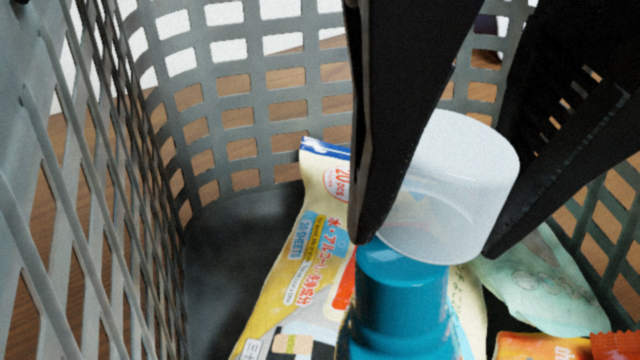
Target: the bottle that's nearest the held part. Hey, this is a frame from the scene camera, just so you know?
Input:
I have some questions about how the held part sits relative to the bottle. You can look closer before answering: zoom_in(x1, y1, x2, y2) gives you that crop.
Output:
zoom_in(330, 110, 540, 320)
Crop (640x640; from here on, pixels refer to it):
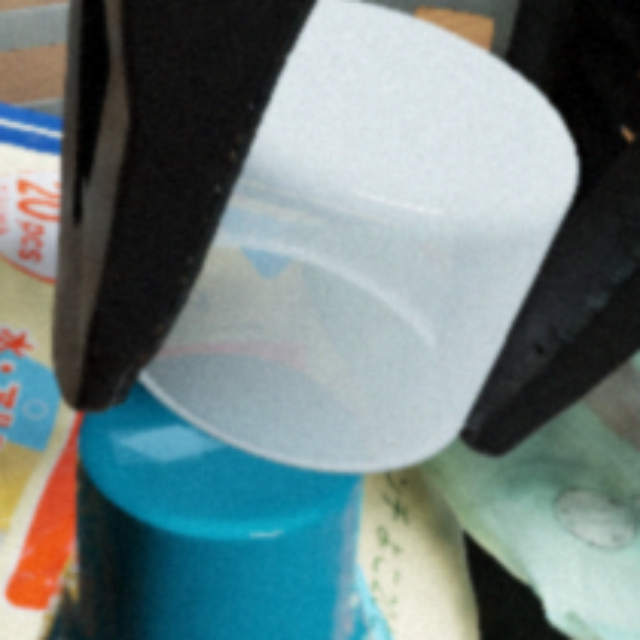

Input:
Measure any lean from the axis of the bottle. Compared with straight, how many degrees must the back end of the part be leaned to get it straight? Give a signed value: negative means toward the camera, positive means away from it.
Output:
-2°

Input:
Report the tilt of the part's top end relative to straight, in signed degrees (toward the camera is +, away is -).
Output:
-2°

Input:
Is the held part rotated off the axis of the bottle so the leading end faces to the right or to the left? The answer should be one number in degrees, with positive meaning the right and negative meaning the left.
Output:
-14

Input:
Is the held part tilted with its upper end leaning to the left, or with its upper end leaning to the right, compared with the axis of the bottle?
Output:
Right

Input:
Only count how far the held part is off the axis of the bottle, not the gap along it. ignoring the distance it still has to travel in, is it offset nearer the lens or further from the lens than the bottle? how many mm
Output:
further from the lens, 1.0 mm

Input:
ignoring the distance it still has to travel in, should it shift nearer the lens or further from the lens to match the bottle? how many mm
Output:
nearer the lens, 1.0 mm
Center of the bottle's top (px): [221, 432]
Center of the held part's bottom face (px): [284, 349]
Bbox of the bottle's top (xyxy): [79, 344, 366, 529]
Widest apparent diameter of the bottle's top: 288 px
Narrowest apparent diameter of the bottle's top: 185 px
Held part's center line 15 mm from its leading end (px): [338, 211]
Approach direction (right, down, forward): [0.03, 0.82, 0.57]
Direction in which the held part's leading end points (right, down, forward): [-0.22, 0.80, 0.55]
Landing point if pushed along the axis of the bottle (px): [279, 429]
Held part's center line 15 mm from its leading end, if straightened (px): [295, 207]
